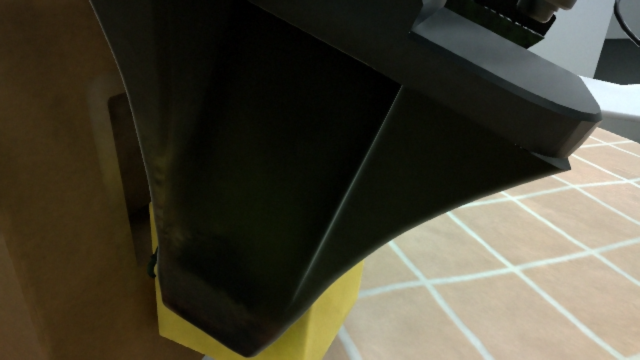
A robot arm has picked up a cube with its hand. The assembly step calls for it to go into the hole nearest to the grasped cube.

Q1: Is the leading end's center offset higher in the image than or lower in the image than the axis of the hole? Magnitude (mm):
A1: lower, 16.1 mm

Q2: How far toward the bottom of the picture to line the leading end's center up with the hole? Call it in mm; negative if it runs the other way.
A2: -16.1

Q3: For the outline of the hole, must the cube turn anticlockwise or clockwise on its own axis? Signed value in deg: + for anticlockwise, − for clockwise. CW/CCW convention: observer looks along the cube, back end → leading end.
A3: +1

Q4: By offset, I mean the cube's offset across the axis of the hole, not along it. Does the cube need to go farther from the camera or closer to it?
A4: Closer to the camera, by 9.5 mm.

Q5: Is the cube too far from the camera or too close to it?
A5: Too far from the camera, by 9.5 mm.

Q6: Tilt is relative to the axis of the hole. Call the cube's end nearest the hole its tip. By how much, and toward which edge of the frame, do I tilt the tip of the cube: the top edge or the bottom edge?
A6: 4° toward the bottom edge

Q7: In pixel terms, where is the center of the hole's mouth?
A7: (183,158)

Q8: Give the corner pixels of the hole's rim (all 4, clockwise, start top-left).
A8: (106,98), (223,58), (231,195), (138,271)

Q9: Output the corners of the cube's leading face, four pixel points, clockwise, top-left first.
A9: (147,202), (245,145), (241,258), (158,337)

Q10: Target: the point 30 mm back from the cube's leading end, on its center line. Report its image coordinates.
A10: (319,278)

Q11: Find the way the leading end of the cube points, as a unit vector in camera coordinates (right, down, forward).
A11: [-0.91, -0.27, 0.32]

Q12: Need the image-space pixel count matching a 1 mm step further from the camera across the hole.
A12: 2.7

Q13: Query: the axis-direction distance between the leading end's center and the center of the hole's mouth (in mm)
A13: 4.6 mm

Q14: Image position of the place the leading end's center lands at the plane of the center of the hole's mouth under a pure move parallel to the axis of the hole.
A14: (187,231)
